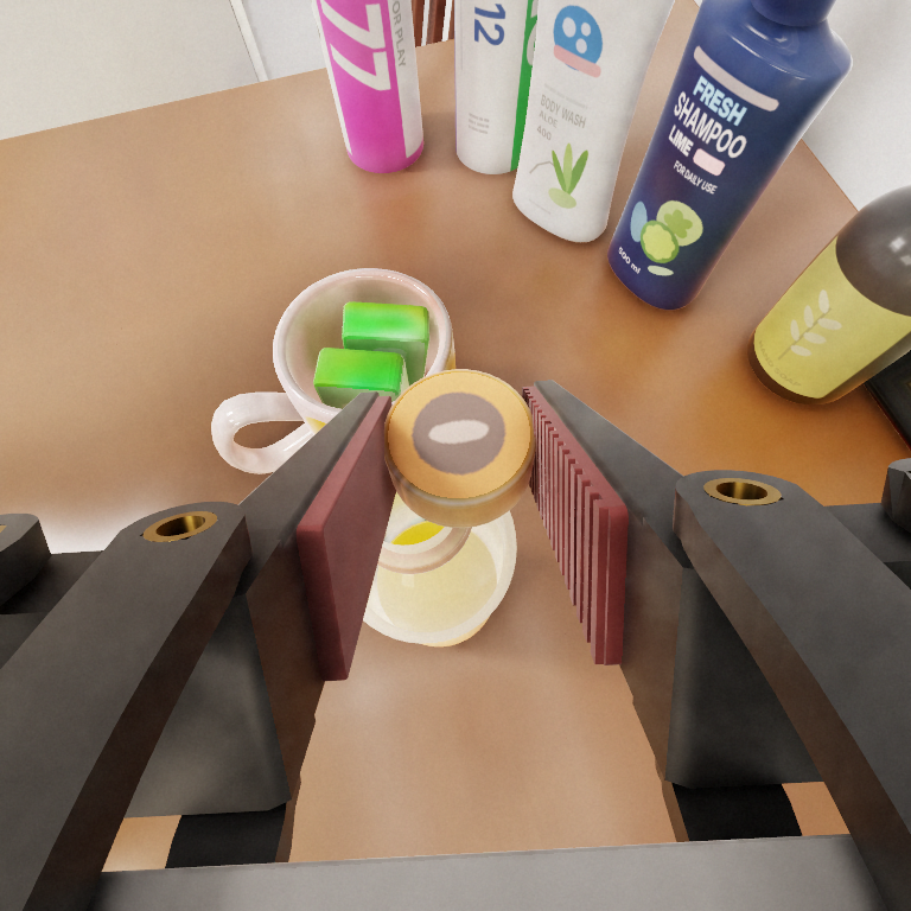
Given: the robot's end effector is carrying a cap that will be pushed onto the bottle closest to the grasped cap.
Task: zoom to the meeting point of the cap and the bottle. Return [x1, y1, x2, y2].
[270, 330, 620, 680]
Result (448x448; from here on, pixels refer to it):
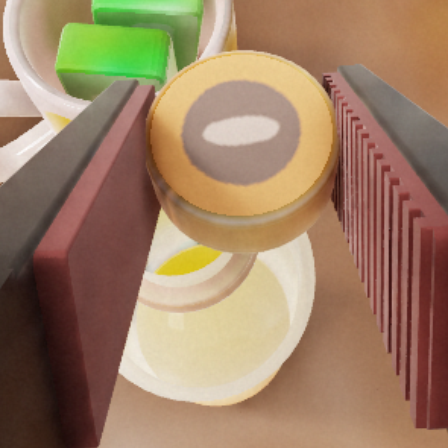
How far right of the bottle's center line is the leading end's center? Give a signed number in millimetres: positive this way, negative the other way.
14
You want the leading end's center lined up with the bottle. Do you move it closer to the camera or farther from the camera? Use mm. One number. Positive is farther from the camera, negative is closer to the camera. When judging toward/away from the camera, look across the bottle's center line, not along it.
-1
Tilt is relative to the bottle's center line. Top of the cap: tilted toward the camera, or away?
Away
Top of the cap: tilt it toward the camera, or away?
Toward
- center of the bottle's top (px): (178, 225)
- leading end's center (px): (243, 166)
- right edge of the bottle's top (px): (256, 210)
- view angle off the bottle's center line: 17°
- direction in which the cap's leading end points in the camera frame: [0.04, 0.43, 0.90]
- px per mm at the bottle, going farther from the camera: 4.5
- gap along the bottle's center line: 26 mm
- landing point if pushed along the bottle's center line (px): (244, 208)
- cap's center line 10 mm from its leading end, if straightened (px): (243, 145)
